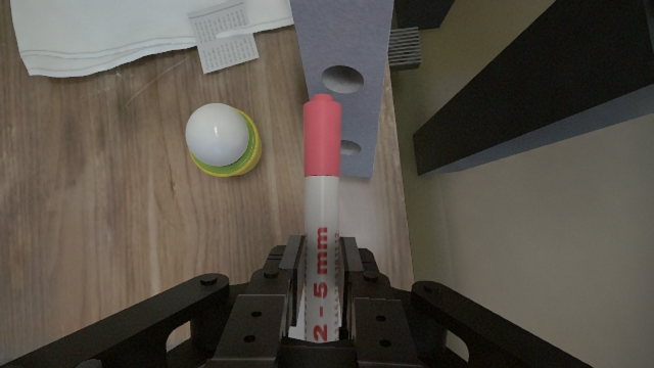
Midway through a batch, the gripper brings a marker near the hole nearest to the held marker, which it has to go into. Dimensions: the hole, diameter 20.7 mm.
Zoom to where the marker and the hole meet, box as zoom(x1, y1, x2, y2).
zoom(230, 0, 490, 260)
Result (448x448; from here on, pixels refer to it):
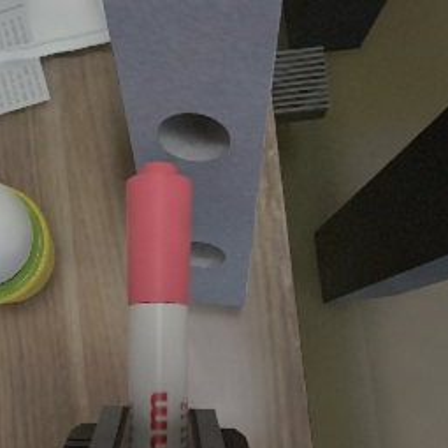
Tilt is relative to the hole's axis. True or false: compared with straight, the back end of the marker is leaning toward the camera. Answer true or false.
false
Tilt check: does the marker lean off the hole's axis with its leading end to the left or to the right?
Left
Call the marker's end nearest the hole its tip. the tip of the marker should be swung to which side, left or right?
right
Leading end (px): (159, 167)
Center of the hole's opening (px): (193, 138)
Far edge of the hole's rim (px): (189, 160)
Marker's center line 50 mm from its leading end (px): (158, 349)
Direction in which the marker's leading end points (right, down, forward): [0.00, -0.99, 0.11]
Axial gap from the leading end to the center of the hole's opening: 11.1 mm
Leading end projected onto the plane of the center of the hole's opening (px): (164, 134)
